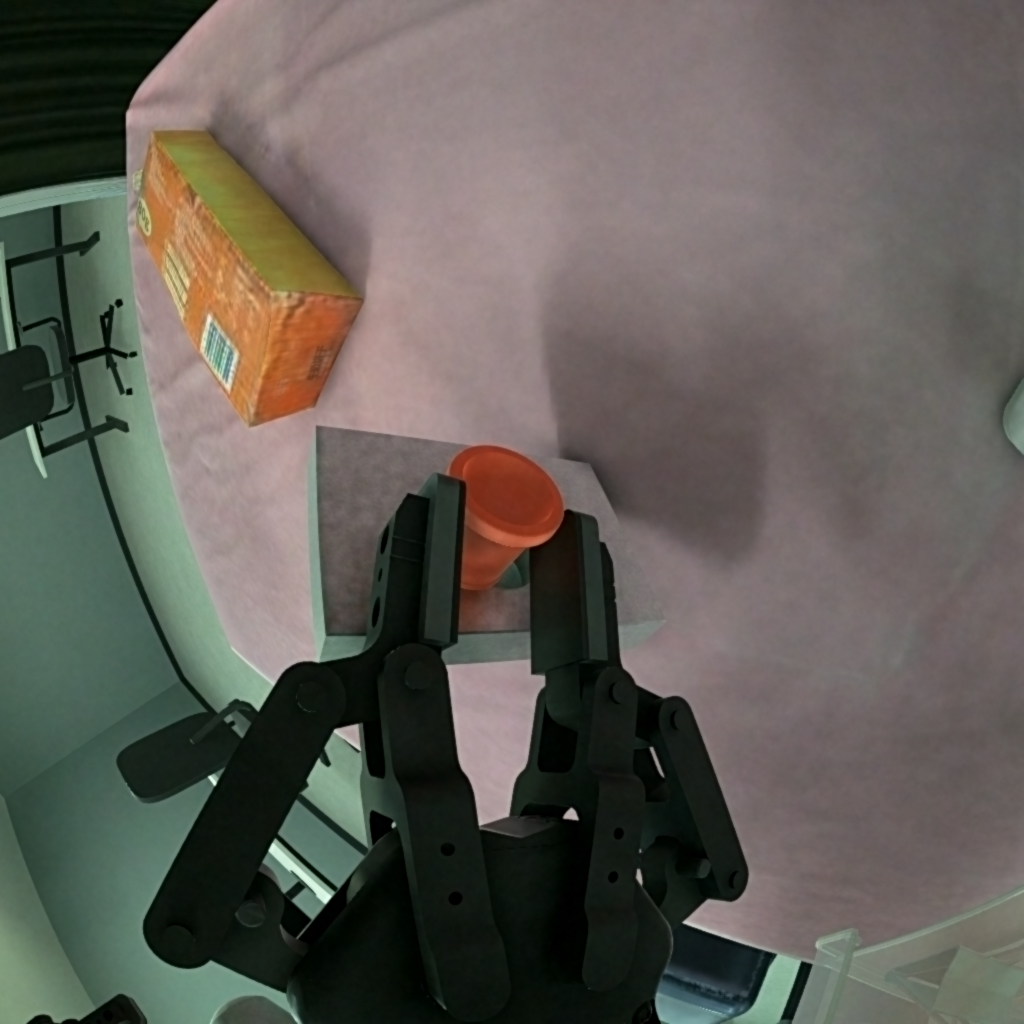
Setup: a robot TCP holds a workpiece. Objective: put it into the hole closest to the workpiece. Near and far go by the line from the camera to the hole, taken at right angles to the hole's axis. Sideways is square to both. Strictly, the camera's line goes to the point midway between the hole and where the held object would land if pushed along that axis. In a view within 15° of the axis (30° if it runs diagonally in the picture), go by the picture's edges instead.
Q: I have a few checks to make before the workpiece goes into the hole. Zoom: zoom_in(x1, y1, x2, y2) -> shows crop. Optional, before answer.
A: zoom_in(340, 430, 580, 670)
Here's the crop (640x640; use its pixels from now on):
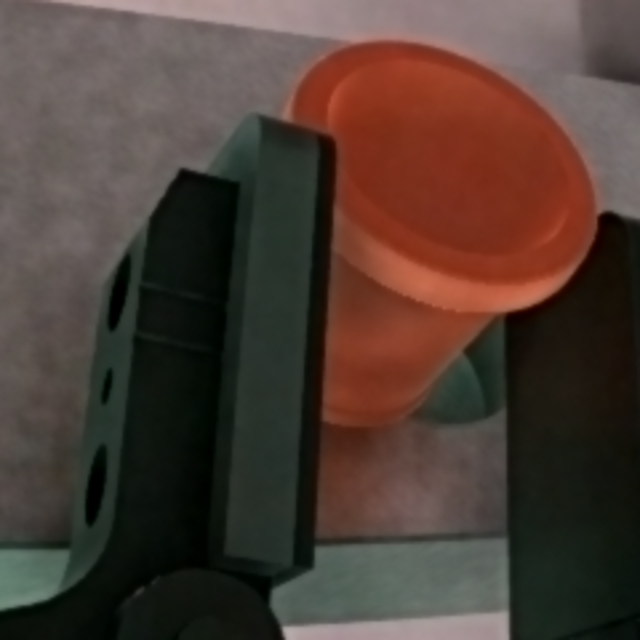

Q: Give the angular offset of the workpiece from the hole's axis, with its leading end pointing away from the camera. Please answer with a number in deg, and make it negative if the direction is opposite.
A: +1

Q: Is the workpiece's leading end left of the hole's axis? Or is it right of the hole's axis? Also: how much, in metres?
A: Left, 0.0061 m

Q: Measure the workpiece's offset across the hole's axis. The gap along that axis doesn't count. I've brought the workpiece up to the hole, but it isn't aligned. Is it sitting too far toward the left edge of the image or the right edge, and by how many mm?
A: The left edge, 6.1 mm

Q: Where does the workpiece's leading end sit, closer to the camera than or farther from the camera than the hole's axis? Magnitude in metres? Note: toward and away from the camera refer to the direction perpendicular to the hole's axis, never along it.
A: Closer, 0.0110 m
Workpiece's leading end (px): (338, 344)
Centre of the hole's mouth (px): (418, 322)
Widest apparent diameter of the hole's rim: 244 px
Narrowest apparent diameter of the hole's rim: 170 px
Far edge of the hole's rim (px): (459, 253)
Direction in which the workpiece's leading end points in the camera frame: [-0.40, 0.64, 0.65]
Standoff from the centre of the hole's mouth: 0.0019 m
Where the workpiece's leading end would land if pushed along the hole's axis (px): (332, 354)
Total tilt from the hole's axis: 1 degree
